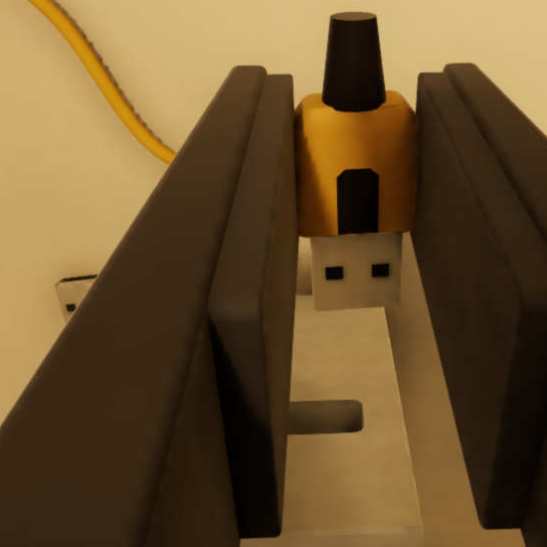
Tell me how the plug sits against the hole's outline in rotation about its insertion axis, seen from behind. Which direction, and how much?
Counterclockwise, 3.2 degrees
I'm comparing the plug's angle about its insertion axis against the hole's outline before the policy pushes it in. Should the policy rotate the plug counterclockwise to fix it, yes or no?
No.
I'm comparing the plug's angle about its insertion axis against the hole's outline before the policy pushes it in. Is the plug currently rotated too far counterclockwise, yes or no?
Yes.
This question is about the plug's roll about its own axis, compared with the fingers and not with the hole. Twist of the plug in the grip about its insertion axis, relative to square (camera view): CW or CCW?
CCW
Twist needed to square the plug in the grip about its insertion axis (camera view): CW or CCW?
CW
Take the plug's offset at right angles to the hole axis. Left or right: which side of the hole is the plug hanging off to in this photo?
right
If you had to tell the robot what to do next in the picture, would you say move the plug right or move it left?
I'd say move it left.
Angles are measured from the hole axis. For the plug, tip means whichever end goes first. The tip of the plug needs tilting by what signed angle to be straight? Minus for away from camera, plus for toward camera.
+8.7°
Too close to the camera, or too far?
Too close.
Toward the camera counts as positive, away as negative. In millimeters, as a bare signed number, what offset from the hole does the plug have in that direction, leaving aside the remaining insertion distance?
18.2
